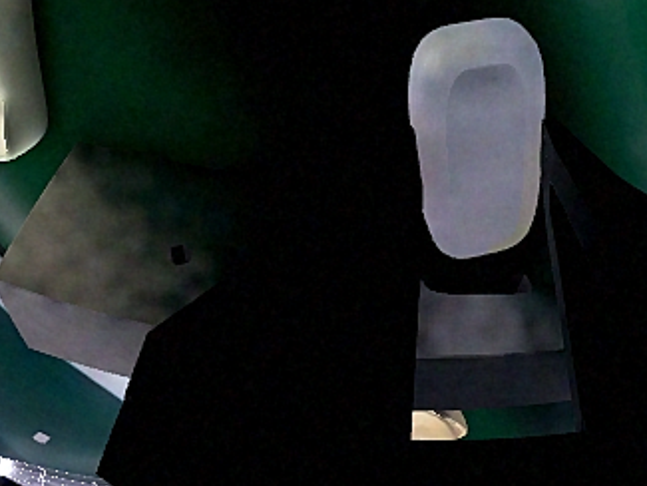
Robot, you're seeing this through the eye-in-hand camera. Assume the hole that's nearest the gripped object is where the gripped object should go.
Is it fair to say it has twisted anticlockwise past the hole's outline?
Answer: Yes
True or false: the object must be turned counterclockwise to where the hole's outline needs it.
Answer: False
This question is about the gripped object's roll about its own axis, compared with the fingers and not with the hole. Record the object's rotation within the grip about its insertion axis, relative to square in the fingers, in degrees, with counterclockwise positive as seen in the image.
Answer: +13°
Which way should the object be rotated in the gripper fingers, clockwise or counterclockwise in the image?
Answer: Clockwise
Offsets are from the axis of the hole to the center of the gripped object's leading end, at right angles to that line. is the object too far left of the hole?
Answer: yes
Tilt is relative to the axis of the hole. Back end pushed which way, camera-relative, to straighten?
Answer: Away from the camera.
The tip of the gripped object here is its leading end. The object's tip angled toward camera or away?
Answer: away
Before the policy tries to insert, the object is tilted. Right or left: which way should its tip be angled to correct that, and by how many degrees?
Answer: Left, 12 degrees
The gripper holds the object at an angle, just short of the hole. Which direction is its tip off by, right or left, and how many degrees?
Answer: Right, 12 degrees
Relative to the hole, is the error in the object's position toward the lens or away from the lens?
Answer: Away from the lens
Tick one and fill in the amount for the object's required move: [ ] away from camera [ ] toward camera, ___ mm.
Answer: Toward camera, 5.6 mm
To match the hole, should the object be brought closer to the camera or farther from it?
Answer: Closer
